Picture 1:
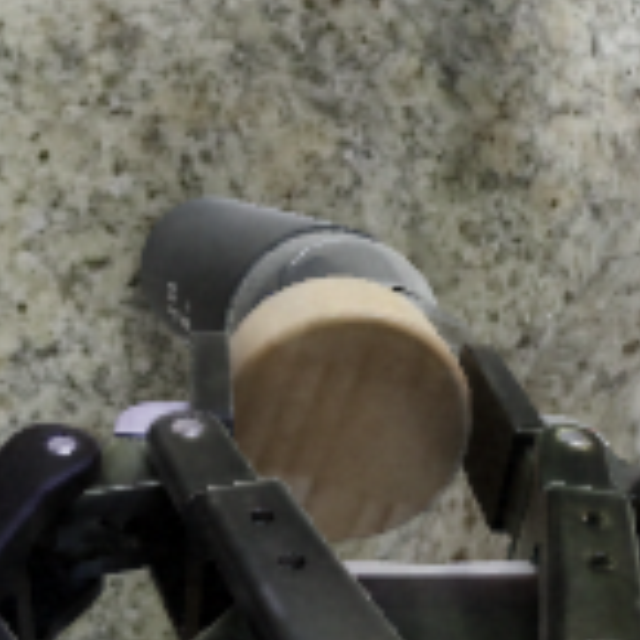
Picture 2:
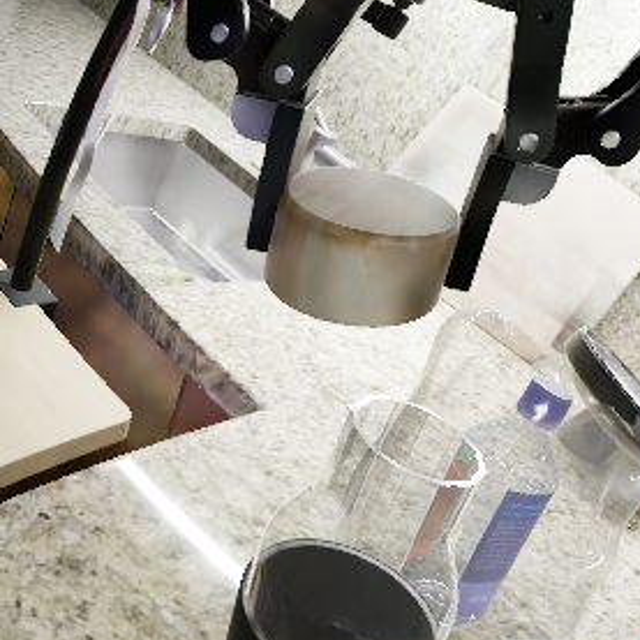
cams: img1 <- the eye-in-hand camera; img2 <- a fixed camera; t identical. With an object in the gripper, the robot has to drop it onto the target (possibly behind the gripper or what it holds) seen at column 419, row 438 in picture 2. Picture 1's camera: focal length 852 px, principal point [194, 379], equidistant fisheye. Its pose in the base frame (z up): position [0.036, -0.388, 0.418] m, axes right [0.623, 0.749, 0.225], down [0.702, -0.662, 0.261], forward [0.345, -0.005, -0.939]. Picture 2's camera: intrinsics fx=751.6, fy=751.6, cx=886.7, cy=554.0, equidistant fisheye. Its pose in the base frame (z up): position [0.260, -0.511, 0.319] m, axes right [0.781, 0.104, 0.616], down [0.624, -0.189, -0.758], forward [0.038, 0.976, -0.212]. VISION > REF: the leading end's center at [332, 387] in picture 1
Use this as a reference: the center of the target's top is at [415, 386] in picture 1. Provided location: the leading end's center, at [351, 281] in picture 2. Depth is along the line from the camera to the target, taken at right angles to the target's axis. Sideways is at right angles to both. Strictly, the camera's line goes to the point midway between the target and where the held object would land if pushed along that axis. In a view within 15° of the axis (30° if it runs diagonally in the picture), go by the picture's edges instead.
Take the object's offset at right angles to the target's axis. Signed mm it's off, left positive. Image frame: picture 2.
37.0 mm
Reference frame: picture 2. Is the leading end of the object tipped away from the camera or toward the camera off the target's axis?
away
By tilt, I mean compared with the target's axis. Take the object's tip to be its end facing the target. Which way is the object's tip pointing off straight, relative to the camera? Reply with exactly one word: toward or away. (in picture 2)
away
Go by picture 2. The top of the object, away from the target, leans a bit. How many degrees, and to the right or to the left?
12.1° to the left
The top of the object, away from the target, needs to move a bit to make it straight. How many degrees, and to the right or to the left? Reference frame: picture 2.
12.1° to the right
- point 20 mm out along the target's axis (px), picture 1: [453, 408]
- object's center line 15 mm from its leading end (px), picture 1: [343, 418]
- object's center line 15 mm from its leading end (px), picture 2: [365, 228]
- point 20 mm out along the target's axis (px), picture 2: [451, 377]
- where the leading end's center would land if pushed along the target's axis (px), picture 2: [307, 377]
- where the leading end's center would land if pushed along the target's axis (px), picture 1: [288, 355]
